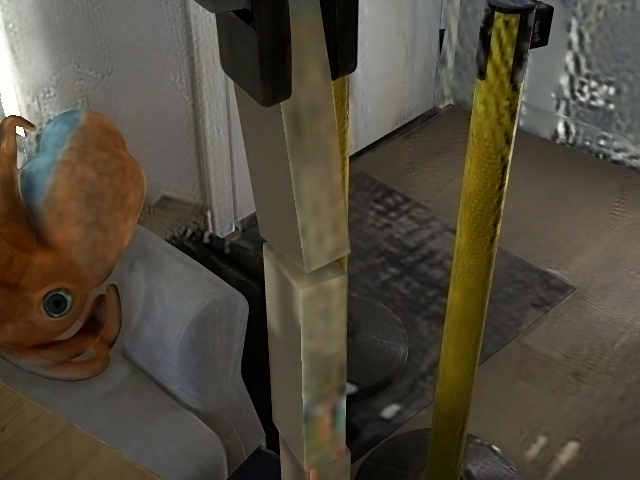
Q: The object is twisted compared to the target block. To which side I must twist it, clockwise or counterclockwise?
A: Clockwise
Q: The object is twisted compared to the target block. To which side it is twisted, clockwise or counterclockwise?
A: Counterclockwise
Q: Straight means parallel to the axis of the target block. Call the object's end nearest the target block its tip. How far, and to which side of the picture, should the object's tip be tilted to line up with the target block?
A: 5.3° to the left
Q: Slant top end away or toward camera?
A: toward
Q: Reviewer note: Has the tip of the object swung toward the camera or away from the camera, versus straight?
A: The tip has swung 1.9° toward the camera.
